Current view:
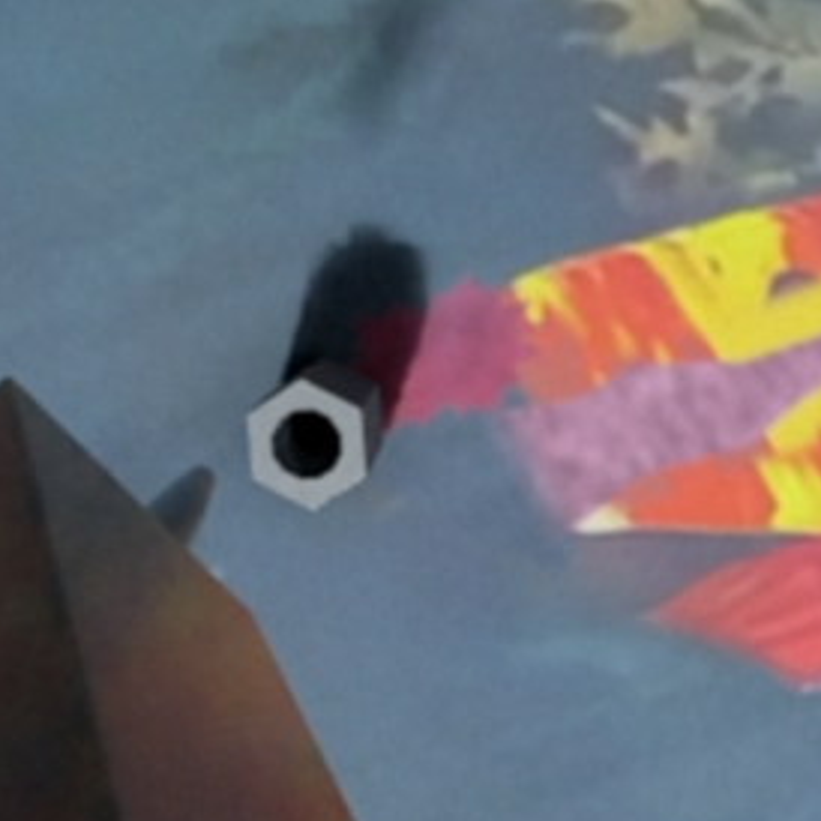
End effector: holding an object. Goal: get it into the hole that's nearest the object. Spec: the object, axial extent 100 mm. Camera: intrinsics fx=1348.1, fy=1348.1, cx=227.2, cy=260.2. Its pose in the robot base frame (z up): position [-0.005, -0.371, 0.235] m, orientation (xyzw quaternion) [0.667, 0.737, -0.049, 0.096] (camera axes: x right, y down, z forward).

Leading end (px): [200, 481]
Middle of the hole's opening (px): [306, 444]
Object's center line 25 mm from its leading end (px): [169, 523]
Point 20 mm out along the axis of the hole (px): [279, 477]
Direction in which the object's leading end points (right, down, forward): [0.09, 0.01, 1.00]
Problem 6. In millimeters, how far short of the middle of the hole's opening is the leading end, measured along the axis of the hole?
Unclear when looking along the axis: roughly 18 to 36 mm. A look from the side would help.
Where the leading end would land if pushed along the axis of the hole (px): [241, 441]
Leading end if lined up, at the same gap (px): [274, 484]
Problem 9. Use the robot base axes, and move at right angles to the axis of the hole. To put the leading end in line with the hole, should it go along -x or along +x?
-x
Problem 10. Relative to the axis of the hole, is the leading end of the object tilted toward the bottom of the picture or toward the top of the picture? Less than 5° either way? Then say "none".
none
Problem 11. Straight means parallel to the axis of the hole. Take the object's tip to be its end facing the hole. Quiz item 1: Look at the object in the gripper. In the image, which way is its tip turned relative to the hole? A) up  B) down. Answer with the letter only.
B
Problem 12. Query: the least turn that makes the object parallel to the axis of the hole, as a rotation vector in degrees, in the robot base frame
[6, 4, 0]
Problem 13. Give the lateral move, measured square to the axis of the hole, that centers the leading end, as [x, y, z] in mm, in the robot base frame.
[-0.8, 8.4, 0.0]
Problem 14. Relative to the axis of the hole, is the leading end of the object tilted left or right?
Left
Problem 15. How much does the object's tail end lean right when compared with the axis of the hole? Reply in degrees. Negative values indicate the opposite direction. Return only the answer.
7
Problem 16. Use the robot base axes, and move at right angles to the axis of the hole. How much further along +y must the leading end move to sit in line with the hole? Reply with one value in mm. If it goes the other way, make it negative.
8.4
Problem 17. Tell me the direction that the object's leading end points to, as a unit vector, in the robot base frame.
[0.07, -0.11, -0.99]
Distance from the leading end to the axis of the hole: 8.4 mm
